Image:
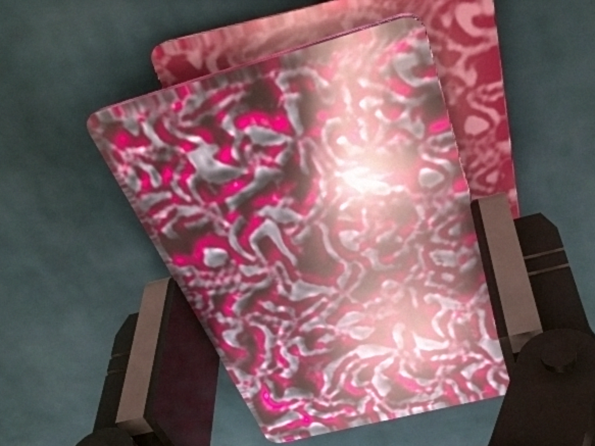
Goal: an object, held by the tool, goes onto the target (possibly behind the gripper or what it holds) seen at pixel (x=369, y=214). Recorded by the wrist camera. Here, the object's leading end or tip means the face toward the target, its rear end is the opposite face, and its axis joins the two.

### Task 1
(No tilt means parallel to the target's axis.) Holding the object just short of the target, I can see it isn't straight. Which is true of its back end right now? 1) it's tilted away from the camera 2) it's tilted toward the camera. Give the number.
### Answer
2
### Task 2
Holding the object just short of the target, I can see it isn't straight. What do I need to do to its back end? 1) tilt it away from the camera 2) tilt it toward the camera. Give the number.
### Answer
1
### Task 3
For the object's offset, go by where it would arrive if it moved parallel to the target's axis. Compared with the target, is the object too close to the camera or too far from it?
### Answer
Too far
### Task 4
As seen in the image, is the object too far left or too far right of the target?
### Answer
Too far left
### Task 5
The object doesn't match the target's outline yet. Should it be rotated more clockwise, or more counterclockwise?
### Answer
It should be rotated more clockwise.
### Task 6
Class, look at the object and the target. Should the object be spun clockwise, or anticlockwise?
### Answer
clockwise
